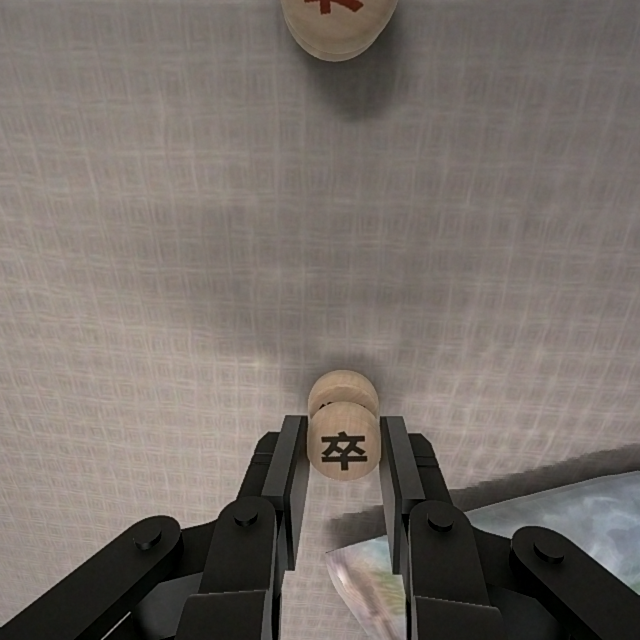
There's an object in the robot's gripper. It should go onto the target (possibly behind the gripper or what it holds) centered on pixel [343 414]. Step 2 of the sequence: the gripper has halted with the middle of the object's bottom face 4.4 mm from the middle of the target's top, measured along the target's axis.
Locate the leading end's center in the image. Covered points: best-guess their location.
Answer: (344, 431)
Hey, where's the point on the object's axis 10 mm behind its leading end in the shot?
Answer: (343, 449)
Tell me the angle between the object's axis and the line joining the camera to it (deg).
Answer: 33
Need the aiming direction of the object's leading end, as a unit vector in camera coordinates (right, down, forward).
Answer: [0.07, -0.30, 0.95]
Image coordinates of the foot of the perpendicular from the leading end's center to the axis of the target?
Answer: (342, 423)
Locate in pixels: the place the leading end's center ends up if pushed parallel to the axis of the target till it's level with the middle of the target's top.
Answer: (344, 422)
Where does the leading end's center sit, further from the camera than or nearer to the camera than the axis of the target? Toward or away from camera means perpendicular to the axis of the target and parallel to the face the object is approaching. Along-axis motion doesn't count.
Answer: further
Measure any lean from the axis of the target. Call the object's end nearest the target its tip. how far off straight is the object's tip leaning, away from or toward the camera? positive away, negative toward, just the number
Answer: +9°
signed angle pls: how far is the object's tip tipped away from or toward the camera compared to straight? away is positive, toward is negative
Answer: +9°
